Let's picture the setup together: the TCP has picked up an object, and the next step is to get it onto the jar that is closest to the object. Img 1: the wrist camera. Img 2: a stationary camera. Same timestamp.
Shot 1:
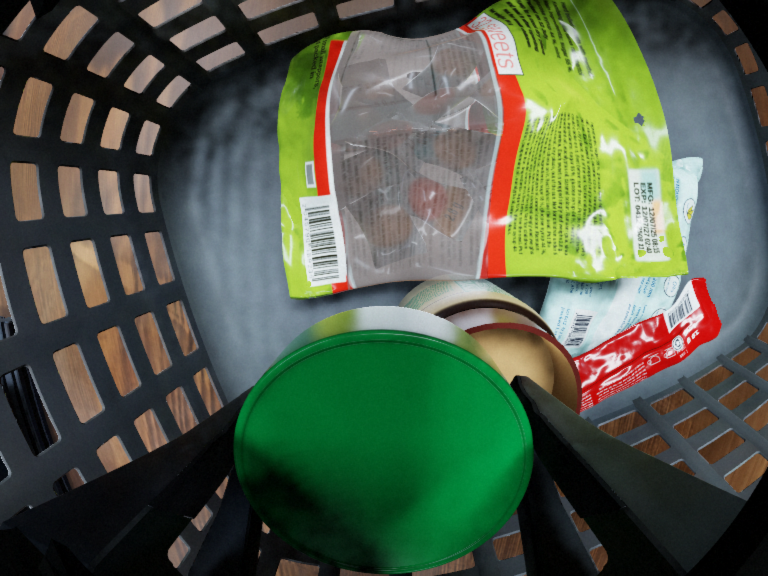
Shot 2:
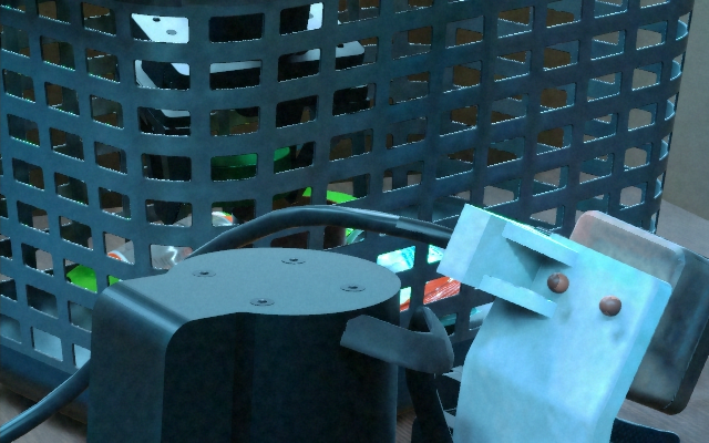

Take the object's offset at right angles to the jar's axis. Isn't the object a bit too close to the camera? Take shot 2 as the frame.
Yes

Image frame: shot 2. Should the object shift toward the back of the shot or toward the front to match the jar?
Toward the back

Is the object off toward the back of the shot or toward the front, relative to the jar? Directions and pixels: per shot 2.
Toward the front

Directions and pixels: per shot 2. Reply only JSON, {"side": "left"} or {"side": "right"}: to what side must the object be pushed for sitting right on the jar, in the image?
{"side": "right"}
